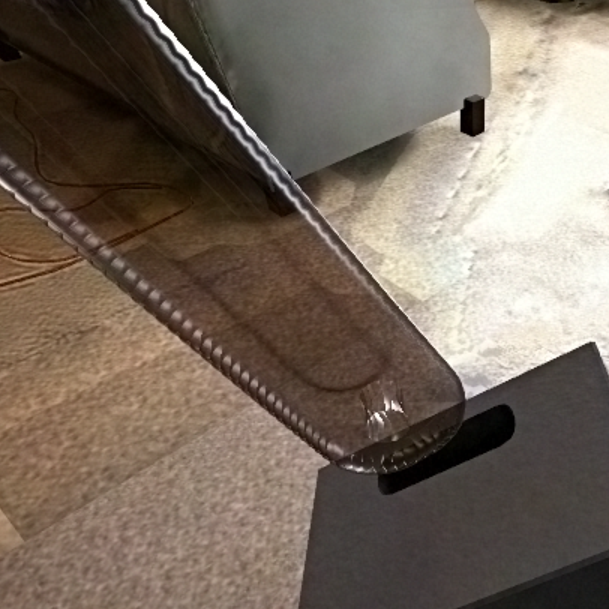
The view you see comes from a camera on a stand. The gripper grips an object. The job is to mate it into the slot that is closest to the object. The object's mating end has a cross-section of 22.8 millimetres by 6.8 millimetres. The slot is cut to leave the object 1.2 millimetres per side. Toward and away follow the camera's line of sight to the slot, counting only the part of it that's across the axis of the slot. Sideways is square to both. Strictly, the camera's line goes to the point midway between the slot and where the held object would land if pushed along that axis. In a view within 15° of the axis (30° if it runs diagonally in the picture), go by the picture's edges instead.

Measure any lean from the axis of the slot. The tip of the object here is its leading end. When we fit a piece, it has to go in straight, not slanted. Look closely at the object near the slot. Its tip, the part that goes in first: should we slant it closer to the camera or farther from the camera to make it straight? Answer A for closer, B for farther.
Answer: A
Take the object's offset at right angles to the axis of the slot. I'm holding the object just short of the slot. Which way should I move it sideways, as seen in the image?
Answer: Right.
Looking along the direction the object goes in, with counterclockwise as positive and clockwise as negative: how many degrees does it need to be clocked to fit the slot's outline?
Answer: -7°
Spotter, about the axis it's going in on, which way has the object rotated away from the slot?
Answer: Counterclockwise
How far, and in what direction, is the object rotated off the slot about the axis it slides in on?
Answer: 7 degrees counterclockwise
